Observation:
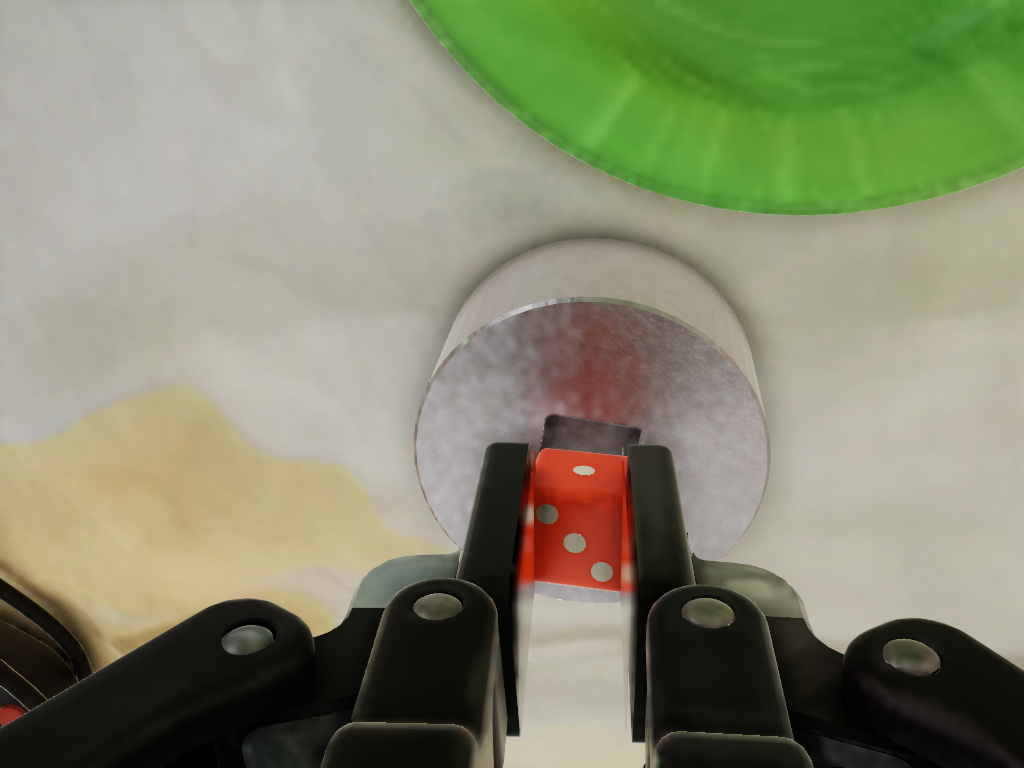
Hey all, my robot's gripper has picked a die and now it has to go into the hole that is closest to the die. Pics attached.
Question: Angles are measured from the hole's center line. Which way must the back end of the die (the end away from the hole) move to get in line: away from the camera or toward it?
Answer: Away from the camera
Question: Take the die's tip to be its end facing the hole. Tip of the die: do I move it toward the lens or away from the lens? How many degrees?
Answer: Toward the lens, 6°
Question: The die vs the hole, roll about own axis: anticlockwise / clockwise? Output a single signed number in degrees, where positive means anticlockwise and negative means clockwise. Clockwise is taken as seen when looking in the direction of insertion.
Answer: 7
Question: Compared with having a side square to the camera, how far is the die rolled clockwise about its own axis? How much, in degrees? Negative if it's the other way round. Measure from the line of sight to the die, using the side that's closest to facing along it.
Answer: -10
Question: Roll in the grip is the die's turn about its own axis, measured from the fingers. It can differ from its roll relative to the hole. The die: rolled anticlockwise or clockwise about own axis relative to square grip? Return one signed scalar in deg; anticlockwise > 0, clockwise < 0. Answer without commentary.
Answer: -2
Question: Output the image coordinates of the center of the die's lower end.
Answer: [587, 494]
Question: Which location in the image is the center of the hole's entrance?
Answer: [588, 463]
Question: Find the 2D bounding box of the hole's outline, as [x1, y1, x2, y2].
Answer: [531, 412, 647, 513]
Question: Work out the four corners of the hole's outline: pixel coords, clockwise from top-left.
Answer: [545, 412], [647, 428], [629, 513], [531, 497]
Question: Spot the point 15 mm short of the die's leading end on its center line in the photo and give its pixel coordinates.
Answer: [575, 541]
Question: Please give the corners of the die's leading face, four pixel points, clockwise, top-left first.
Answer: [540, 444], [640, 454], [633, 543], [536, 532]
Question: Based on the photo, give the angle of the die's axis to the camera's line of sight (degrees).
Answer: 27 deg
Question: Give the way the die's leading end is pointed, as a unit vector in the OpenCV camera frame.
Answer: [0.18, -0.34, 0.92]
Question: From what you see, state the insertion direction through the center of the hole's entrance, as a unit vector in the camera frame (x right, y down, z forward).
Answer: [0.11, -0.45, 0.89]
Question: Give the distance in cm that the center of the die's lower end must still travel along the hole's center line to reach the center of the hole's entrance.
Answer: 0.9 cm
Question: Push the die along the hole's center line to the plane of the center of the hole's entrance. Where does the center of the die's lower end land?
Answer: [590, 464]
